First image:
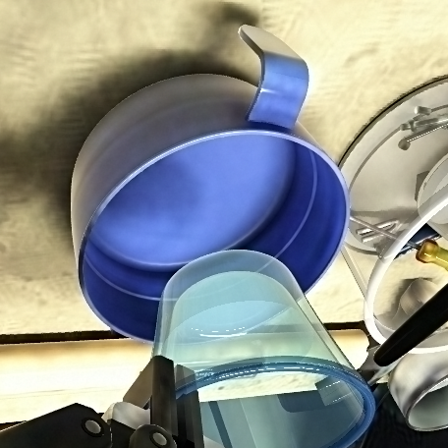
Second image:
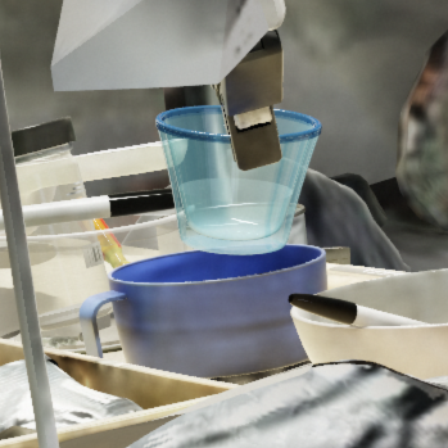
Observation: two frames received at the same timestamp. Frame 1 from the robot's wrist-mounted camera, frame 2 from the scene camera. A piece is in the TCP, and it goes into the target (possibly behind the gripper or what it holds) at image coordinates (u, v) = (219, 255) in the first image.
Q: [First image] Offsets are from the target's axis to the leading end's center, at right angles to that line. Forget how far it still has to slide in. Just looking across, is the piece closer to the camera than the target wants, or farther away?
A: farther away

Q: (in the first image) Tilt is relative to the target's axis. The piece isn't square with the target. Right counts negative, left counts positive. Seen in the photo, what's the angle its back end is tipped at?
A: 9.4°

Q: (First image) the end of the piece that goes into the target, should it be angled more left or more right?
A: left
